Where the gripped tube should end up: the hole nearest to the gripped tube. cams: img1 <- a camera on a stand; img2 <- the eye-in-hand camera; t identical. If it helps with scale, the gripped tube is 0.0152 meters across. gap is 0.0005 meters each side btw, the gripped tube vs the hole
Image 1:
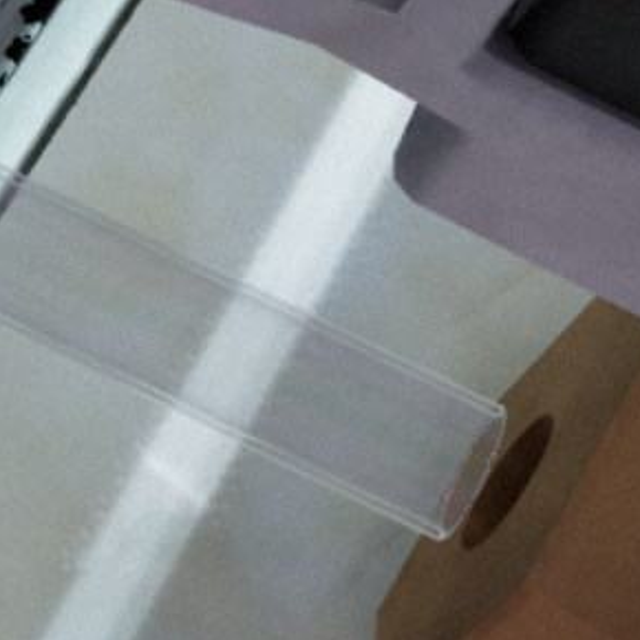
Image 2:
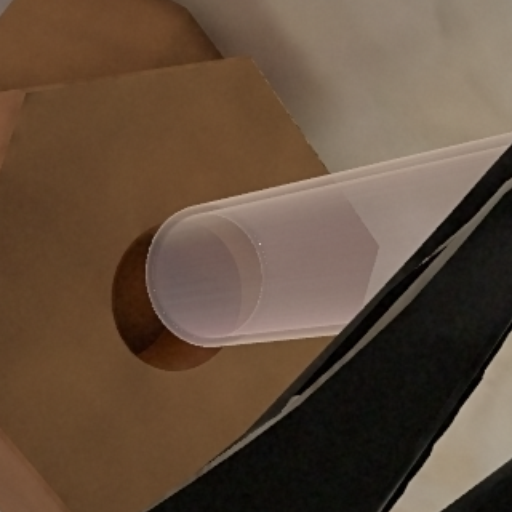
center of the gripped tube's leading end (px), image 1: (471, 474)
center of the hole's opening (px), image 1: (506, 482)
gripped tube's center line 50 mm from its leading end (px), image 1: (29, 259)
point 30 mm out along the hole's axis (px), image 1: (255, 322)
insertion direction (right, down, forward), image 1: [0.84, 0.54, 0.06]
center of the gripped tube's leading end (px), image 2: (208, 275)
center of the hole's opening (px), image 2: (178, 295)
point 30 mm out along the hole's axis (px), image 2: (343, 310)
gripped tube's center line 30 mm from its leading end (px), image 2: (373, 248)
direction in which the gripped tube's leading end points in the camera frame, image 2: [-0.55, 0.11, 0.83]
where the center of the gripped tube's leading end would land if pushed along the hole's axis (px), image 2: (194, 274)
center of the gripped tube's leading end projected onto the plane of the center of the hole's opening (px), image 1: (495, 488)

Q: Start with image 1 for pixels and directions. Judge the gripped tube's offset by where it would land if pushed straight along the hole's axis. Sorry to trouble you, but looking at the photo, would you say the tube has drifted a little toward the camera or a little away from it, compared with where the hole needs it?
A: away

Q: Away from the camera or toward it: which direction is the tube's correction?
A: Toward the camera.

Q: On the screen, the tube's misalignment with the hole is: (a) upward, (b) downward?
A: (b) downward

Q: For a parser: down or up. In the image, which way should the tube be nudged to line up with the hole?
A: up

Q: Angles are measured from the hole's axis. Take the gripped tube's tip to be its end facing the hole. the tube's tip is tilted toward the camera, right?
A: yes

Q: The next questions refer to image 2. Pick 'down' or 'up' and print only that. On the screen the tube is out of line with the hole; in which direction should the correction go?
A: down

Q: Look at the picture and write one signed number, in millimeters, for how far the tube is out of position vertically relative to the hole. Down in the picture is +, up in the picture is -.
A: -2 mm

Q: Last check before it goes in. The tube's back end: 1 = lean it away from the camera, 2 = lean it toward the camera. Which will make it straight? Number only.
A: 1

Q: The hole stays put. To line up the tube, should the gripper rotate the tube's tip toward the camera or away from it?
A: Rotate the tip 2° toward the camera.
